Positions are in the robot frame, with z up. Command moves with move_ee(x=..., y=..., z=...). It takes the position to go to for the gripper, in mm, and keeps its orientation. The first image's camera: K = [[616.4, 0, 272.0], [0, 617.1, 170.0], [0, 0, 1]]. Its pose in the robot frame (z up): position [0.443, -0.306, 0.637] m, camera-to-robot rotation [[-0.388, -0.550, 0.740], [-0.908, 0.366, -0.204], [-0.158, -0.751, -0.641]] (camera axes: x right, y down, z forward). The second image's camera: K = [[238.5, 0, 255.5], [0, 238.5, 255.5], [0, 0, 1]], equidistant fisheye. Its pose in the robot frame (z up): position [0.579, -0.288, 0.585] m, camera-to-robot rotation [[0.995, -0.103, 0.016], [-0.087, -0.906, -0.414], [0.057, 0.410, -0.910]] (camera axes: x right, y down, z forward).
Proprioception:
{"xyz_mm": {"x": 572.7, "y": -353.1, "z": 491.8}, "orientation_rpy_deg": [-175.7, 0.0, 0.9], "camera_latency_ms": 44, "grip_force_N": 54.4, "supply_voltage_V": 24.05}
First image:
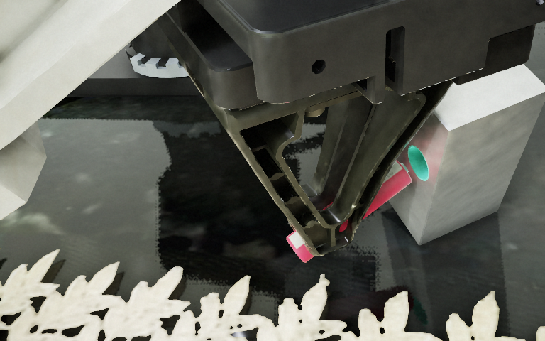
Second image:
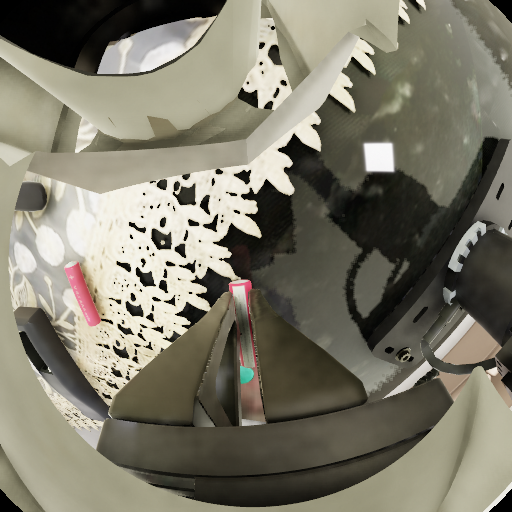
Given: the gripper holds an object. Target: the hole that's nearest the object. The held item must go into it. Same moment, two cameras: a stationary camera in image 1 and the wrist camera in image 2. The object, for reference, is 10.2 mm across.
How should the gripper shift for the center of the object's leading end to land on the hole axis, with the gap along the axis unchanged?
move_ee(x=567.9, y=-353.1, z=496.1)
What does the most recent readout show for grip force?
54.4 N
